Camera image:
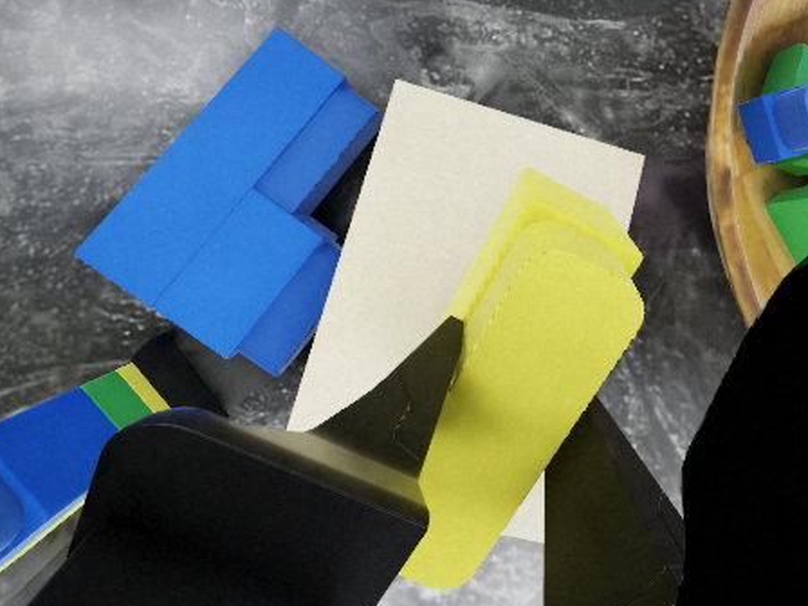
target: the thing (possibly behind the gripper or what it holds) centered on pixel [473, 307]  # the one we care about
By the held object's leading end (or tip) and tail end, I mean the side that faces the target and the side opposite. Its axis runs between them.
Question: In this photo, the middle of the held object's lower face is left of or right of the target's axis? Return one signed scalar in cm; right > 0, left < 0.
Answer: 0.7

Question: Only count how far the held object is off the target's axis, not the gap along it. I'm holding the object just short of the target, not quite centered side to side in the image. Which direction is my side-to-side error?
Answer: Rightward.

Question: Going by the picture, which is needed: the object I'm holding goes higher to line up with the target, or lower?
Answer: lower

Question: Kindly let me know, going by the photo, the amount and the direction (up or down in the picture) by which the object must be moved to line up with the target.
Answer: Down, 4 mm

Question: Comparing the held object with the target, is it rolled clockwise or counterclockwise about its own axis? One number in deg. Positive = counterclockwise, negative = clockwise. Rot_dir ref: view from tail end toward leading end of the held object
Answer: -12

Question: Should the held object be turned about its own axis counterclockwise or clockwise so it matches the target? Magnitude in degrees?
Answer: counterclockwise, 12°

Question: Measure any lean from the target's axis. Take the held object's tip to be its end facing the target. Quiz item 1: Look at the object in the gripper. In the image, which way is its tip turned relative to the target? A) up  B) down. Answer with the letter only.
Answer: A
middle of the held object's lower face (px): [499, 308]
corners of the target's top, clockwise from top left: [394, 77], [647, 154], [556, 546], [266, 490]
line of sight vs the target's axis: 11°

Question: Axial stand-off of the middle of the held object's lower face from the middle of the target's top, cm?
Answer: Unclear when looking along the axis: roughly 1.6 to 3.6 cm. A look from the side would settle it.
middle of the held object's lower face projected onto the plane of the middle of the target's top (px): [490, 296]
